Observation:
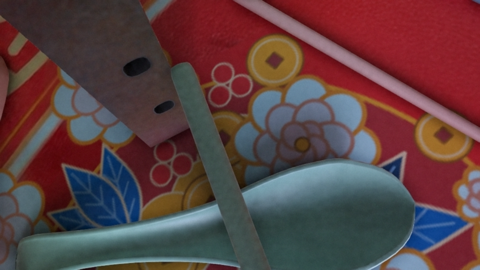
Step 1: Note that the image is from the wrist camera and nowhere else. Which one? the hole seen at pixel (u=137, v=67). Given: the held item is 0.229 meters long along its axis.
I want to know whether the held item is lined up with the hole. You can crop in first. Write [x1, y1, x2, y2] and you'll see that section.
[80, 0, 260, 180]
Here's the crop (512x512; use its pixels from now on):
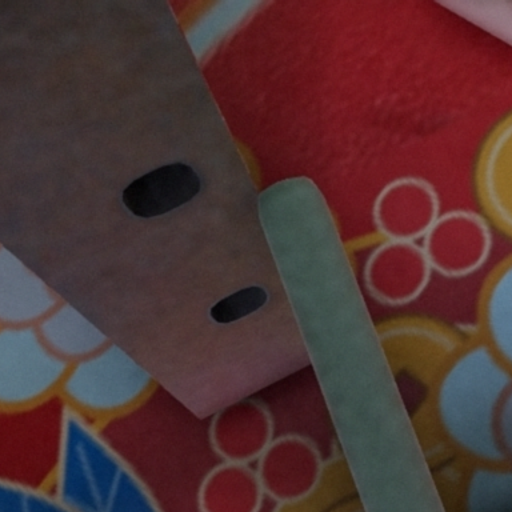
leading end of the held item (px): (284, 186)
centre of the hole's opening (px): (162, 191)
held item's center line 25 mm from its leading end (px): (380, 443)
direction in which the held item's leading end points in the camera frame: [-0.36, -0.90, 0.24]
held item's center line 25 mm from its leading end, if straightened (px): (413, 425)
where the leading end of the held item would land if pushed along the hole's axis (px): (266, 153)
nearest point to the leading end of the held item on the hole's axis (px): (179, 226)

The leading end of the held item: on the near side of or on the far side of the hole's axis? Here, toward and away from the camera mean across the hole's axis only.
far side

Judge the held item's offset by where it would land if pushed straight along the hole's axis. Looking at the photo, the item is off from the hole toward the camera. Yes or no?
No

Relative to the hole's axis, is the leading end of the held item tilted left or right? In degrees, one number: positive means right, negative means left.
7

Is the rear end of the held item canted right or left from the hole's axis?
left

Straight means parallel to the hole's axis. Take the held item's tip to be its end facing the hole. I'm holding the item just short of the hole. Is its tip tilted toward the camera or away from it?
Toward the camera.
